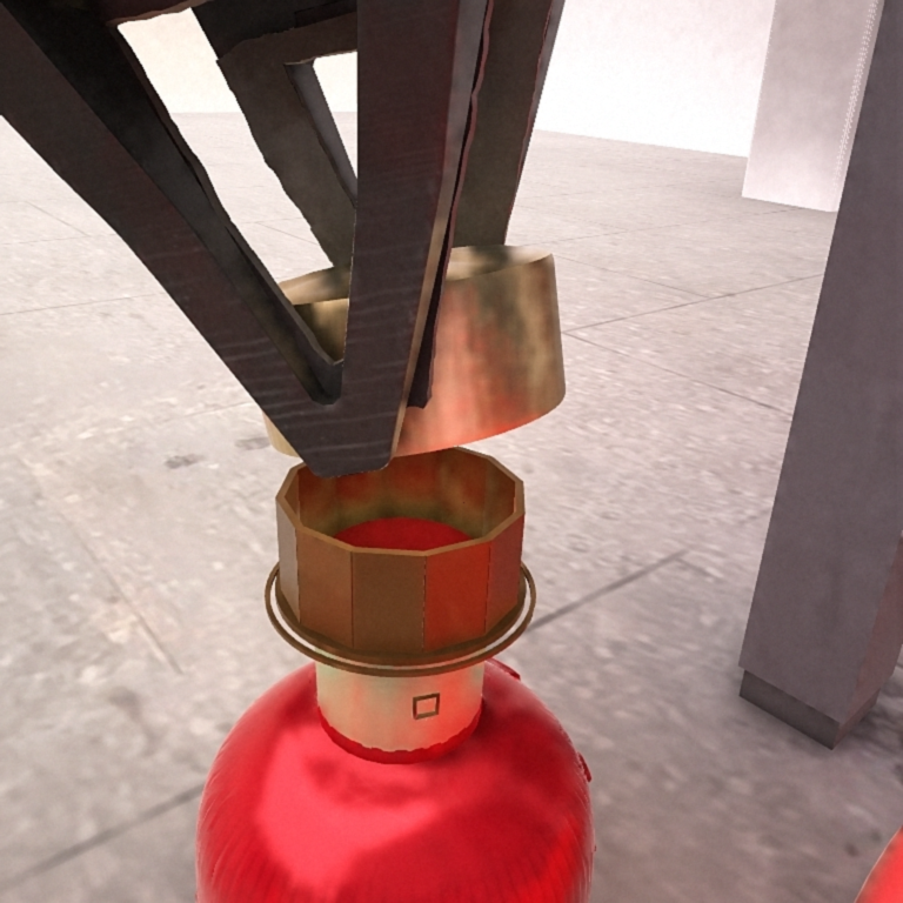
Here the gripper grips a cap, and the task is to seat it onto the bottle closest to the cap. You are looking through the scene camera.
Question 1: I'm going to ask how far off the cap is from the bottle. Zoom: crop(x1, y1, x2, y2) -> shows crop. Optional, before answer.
crop(150, 240, 590, 680)
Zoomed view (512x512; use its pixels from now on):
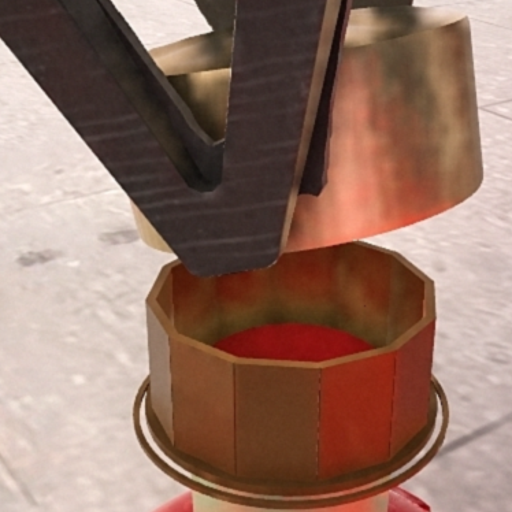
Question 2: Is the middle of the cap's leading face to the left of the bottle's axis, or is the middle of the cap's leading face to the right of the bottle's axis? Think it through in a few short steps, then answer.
Bottom at [311, 201], bottle at [294, 289]
Gap along the axis ≈ 14.3 mm
Pushed straight on, it lands at [310, 293]
Its miss has a component of 15.7 px to the right
Scale that way ≈ 6.94 px/mm
Offset = 15.7 / 6.94 = 2.3 mm
So: right
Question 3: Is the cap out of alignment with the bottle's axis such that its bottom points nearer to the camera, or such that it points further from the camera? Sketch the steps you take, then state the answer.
Bottom at [311, 201]
10 mm back along its center line: [299, 130]
If it were straight, that would be at [312, 132]
The difference has a component of 3.6 px further from the camera
At about 2.4 px/mm, that's 3.6 / 2.4 = 1.5 mm
Its back end leans asin(1.5 / 10) = 9° that way, so its bottom points nearer to the camera
So: nearer
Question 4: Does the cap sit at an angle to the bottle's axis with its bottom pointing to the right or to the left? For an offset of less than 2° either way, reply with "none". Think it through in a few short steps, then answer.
Bottom at [311, 201]
10 mm back along its center line: [299, 130]
If it were straight, that would be at [312, 132]
The difference has a component of 13.5 px to the left
At about 7.47 px/mm, that's 13.5 / 7.47 = 1.8 mm
Its back end leans asin(1.8 / 10) = 10° that way, so its bottom points to the right
So: right
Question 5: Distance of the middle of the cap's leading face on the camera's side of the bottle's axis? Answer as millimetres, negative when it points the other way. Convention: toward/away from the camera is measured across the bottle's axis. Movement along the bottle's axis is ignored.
1.1
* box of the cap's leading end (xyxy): [139, 157, 482, 259]
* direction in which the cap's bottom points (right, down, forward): [0.16, 0.95, 0.29]
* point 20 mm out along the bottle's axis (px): [295, 159]
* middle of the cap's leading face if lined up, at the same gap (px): [295, 198]
